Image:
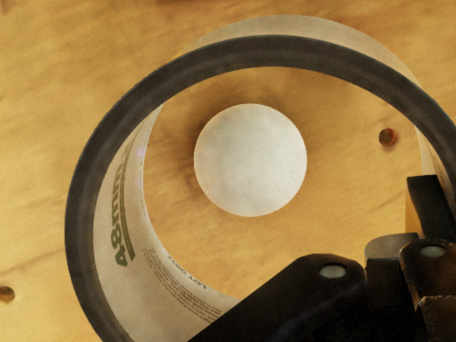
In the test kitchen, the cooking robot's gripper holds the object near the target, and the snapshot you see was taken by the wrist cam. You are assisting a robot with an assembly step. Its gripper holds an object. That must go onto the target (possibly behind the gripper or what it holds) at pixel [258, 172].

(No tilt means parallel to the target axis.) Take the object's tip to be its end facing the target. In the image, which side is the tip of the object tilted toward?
Right
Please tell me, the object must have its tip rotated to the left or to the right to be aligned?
To the left.
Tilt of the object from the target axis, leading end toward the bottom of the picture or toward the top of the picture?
Up
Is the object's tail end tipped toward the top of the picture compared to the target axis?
No
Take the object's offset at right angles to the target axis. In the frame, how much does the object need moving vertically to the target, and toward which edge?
6.7 mm, toward the bottom edge
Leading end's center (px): (280, 177)
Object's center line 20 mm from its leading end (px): (276, 201)
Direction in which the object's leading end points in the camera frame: [-0.01, -0.32, 0.95]
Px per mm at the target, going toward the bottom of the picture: 3.0
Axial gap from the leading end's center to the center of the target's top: 35.3 mm
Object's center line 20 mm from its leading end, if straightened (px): (294, 196)
